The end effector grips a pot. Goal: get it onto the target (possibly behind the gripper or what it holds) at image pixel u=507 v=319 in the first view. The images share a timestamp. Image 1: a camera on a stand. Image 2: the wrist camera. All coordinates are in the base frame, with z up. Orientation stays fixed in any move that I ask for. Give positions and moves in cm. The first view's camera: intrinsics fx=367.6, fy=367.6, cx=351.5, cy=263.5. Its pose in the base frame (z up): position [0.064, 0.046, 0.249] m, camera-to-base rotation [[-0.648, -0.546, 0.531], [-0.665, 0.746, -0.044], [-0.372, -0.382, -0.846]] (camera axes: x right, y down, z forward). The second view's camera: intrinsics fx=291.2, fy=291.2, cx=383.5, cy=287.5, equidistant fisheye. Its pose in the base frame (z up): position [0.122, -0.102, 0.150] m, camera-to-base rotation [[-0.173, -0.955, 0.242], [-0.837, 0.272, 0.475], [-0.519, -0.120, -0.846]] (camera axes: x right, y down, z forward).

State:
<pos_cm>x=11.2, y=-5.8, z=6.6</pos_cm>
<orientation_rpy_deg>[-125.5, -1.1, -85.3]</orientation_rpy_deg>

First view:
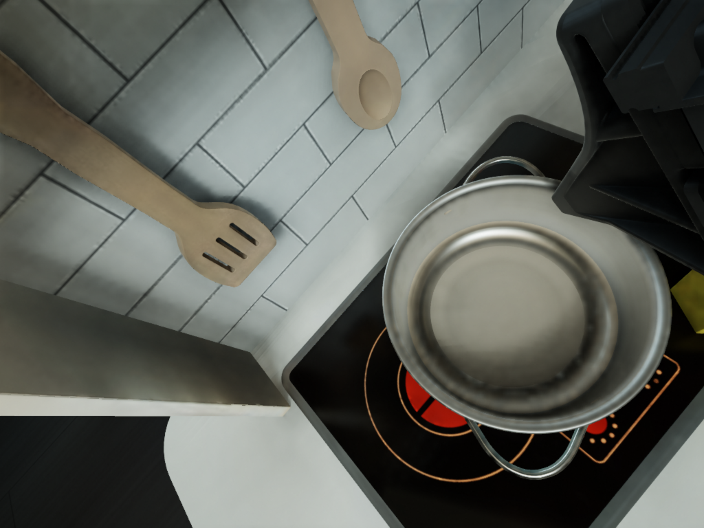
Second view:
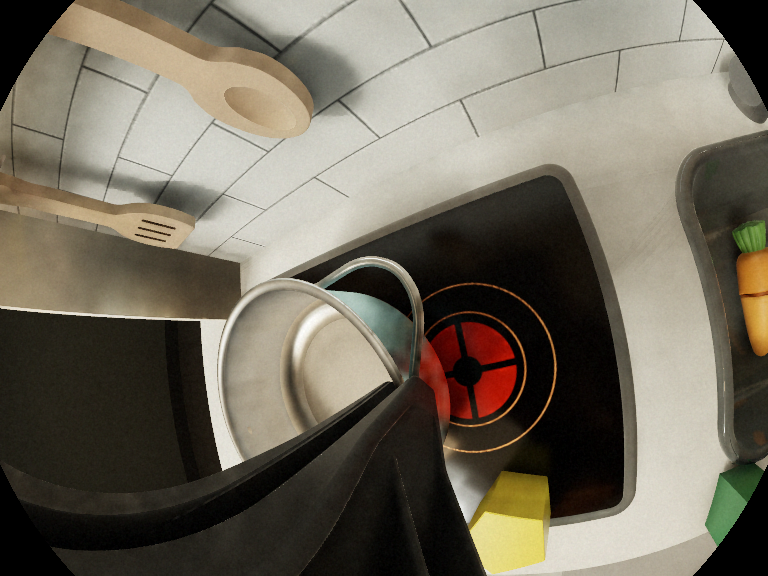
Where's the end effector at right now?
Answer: x=11.2, y=-5.8, z=6.6
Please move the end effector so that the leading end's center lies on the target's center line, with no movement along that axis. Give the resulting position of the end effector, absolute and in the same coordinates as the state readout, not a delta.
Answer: x=11.1, y=-6.0, z=6.6
